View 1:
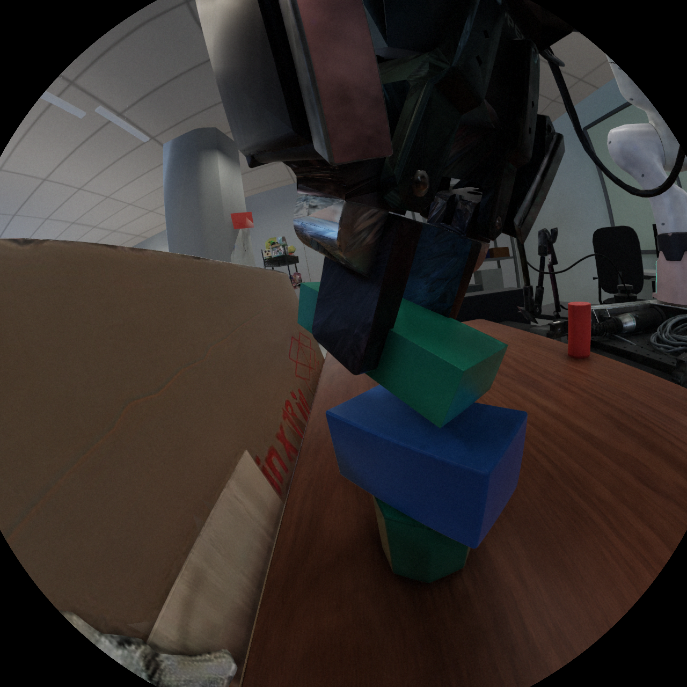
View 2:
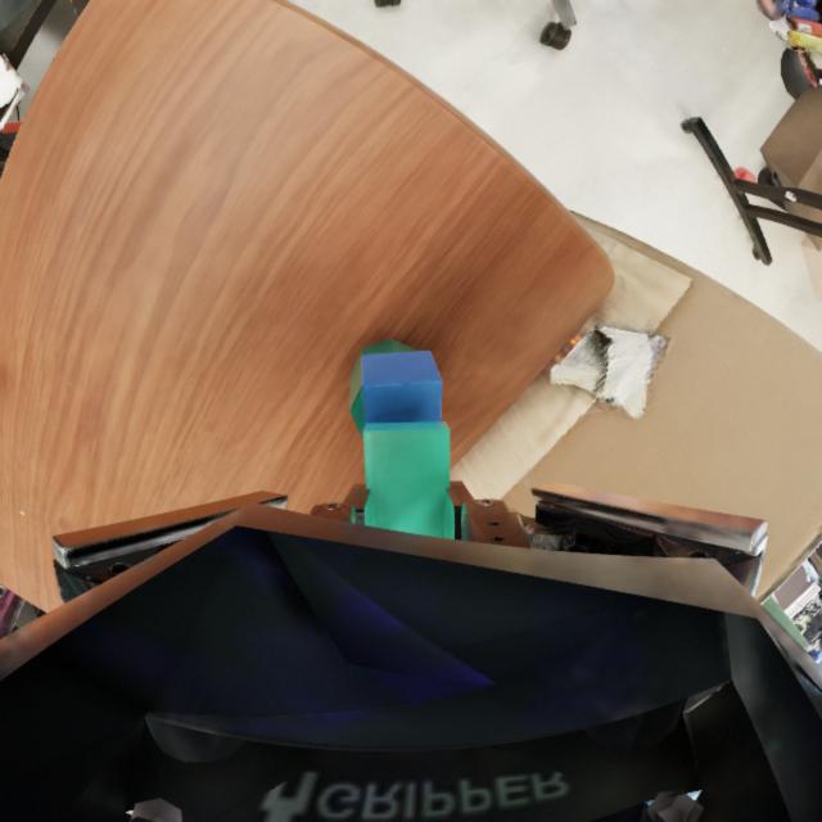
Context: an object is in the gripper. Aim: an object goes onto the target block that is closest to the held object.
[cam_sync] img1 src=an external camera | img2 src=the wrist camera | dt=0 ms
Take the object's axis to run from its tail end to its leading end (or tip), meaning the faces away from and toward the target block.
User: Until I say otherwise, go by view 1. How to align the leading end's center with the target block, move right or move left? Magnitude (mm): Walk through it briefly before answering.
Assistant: Leading end at [386, 353], target block at [418, 413]
Gap along the axis ≈ 17.9 mm
Pushed straight on, it lands at [393, 405]
Its miss has a component of 23.8 px left
Scale that way ≈ 3.19 px/mm
Offset = 23.8 / 3.19 = 7.5 mm
Final answer: Right, 7.5 mm
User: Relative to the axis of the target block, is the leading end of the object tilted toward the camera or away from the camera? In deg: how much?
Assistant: Away, 11 degrees
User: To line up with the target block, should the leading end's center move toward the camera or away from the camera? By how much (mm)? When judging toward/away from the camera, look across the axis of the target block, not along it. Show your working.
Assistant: View 1: leading end at [386, 353], target block at [418, 413]
View 2: leading end at [408, 502], target block at [403, 451]
Let g be the gap along the axis, d the offset away from view 1's camera, and s the offset to the right in view 1
s ≈ -7.4 mm
In view 1 it looks 19.2 mm out along the axis: 0.88 g + 0.48 d + 0.02 s = 19.2
In view 2 it looks -1.9 mm across the axis (right is positive): -0.82 d - 0.58 s = -1.9
Solving: g = 17.9 mm, d = 7.6 mm
Final answer: Toward, 7.6 mm
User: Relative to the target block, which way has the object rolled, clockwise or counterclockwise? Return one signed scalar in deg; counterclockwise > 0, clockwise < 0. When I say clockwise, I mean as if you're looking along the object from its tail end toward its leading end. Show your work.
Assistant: Across its leading end, its midline runs from [329, 318] to [469, 406]
Matched to the target block, that would run from [328, 318] to [469, 406]
So it's rolled about 0°
Final answer: 0
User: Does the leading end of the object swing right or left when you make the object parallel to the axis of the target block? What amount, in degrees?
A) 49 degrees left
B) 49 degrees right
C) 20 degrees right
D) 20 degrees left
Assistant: C
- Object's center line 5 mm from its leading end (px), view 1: [389, 338]
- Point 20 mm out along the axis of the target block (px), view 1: [411, 349]
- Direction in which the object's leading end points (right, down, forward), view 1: [-0.14, 0.89, 0.43]
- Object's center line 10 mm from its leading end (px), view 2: [408, 512]
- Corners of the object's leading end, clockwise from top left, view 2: [366, 423], [445, 421], [445, 571], [374, 573]
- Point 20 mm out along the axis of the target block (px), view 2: [409, 484]
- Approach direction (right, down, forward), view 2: [-0.12, -0.50, 0.86]
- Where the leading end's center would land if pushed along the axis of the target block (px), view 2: [403, 472]
